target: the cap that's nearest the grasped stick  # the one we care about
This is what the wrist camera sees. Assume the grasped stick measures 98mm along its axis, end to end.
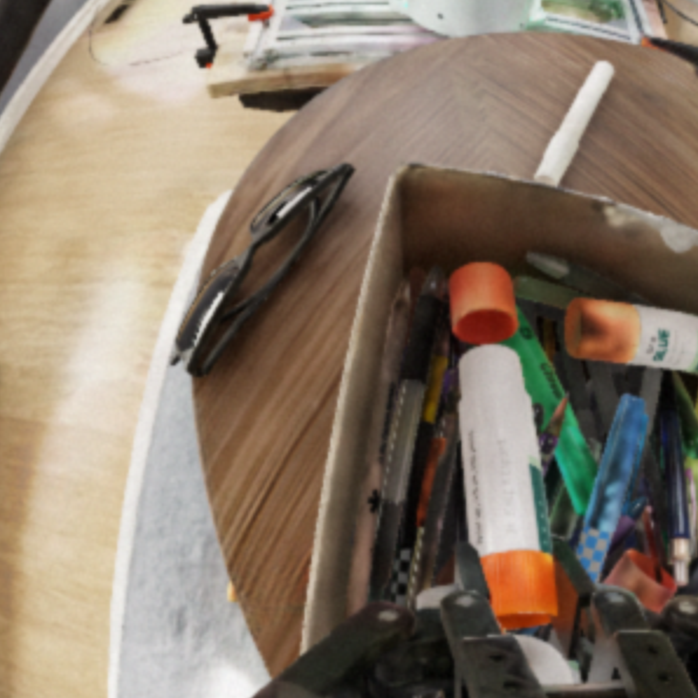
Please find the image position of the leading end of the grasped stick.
(489, 364)
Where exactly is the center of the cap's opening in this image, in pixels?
(485, 327)
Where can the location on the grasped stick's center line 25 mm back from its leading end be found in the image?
(496, 417)
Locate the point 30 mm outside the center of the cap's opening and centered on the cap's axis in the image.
(492, 392)
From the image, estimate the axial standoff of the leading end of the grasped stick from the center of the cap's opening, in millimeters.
17.9
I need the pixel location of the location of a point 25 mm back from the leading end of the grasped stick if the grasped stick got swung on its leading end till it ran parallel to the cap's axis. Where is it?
(495, 422)
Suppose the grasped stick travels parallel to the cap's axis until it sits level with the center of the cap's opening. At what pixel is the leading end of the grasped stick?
(484, 327)
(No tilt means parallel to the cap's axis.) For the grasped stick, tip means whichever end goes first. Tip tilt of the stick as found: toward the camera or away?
As found, the tip is tilted 8.1° away from the camera.
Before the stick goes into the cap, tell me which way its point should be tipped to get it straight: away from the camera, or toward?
Toward
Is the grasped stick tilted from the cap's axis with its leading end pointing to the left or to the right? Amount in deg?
1.1 degrees left
